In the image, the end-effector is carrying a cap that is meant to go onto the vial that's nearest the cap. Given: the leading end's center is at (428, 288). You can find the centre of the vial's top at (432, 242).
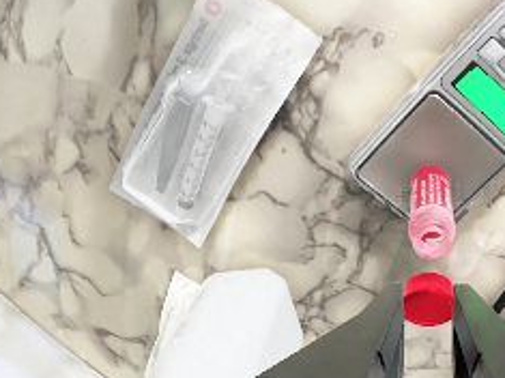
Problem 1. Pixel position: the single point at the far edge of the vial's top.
(432, 260)
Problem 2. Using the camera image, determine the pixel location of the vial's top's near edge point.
(431, 224)
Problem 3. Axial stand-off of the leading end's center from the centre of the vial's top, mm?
35 mm
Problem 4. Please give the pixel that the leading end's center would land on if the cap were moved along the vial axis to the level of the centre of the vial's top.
(427, 235)
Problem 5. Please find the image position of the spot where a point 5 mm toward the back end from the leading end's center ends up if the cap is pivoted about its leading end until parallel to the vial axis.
(428, 297)
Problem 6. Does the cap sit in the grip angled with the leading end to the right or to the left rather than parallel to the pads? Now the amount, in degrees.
0°
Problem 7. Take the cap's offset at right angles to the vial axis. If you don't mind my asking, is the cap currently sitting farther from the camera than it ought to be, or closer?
closer
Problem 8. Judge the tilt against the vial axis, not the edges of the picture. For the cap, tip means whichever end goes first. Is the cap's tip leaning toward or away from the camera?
It's leaning toward the camera.
